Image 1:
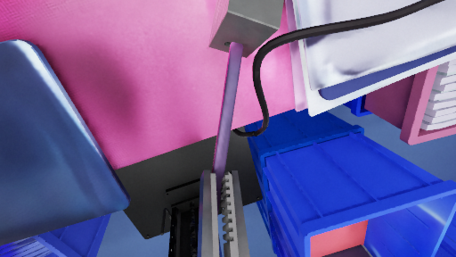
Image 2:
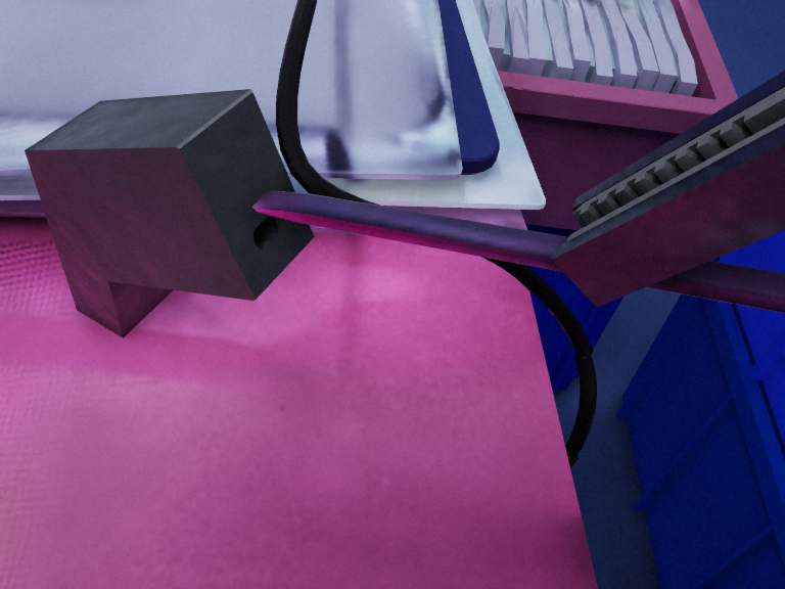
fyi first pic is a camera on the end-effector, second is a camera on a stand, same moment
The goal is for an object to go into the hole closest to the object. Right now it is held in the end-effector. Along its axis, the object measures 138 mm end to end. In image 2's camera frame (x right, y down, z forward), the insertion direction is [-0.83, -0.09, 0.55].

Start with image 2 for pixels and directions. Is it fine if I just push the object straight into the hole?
Not yet. Swing the object's tail end 6.4 degrees up in the image and 9.7 degrees closer to the camera, pivoting on its leading end. Shift the object 7.2 mm down in the image and 4.4 mm farther from the camera. Then push it straight in.

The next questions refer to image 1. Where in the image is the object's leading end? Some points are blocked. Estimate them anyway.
[237, 43]

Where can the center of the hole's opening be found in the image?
[231, 45]

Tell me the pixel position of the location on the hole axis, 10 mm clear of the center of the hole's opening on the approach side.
[228, 62]

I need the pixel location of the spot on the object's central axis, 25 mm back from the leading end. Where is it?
[230, 90]

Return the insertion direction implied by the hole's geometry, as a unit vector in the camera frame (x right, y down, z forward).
[0.16, -0.99, 0.06]

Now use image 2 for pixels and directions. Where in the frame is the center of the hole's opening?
[266, 232]

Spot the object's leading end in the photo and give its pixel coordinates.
[259, 200]

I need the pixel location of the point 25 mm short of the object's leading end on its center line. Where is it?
[359, 217]

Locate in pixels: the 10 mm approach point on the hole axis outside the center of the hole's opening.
[299, 234]

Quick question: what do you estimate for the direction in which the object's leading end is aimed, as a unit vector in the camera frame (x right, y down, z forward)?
[-0.90, -0.19, 0.39]

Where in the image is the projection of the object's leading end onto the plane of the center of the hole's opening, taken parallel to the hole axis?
[253, 200]

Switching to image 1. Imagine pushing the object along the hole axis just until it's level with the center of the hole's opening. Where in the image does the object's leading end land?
[237, 39]
